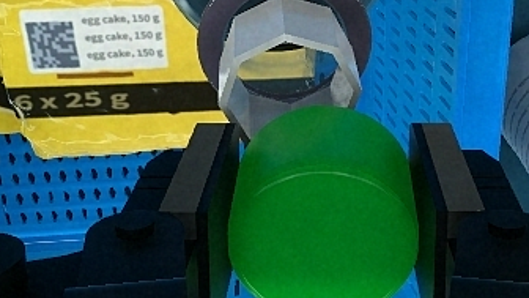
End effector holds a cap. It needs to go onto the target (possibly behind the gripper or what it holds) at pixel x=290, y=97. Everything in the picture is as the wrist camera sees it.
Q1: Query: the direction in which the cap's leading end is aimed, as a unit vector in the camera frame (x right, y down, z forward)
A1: [-0.01, -0.36, 0.93]
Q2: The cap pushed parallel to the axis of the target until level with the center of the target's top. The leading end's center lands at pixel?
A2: (321, 160)
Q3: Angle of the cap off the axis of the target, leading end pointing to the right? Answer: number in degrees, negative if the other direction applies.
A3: 5
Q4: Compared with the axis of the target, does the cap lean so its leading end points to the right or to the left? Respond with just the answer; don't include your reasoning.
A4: Right
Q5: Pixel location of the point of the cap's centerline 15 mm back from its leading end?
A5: (323, 233)
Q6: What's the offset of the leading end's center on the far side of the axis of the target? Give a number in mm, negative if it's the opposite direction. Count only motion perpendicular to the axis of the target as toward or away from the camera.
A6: 14
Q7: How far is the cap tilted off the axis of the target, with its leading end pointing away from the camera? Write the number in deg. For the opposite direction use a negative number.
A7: 5
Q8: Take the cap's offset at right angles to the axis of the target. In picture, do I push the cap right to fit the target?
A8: No
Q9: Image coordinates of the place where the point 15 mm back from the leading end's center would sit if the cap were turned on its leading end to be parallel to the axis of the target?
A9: (332, 239)
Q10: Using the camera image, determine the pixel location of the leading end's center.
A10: (324, 183)
